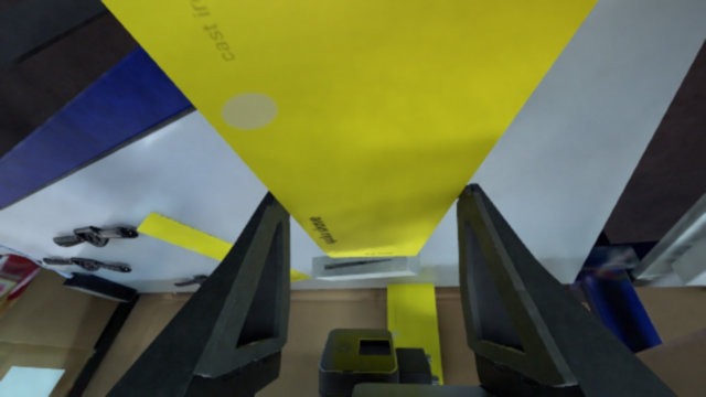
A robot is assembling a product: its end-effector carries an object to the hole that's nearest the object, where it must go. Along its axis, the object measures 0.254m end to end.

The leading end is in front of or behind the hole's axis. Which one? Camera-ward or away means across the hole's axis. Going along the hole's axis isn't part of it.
In front

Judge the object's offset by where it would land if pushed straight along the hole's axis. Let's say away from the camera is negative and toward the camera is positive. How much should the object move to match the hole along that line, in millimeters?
-28 mm

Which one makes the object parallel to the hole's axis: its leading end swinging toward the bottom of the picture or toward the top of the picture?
Up

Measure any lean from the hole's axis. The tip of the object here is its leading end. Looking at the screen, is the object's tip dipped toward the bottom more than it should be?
Yes

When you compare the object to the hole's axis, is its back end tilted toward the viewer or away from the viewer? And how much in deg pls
Toward, 22°

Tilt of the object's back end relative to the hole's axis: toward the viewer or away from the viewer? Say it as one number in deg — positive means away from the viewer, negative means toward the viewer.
-22

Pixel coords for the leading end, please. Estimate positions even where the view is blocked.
(373, 256)

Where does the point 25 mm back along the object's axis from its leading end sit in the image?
(372, 250)

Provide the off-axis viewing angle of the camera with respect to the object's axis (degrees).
11°

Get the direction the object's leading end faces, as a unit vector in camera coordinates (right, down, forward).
[0.08, 0.41, 0.91]

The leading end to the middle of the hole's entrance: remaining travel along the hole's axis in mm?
24 mm

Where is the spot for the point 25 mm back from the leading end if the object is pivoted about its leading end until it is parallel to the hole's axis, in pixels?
(360, 251)

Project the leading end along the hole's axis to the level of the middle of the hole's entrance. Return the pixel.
(383, 260)
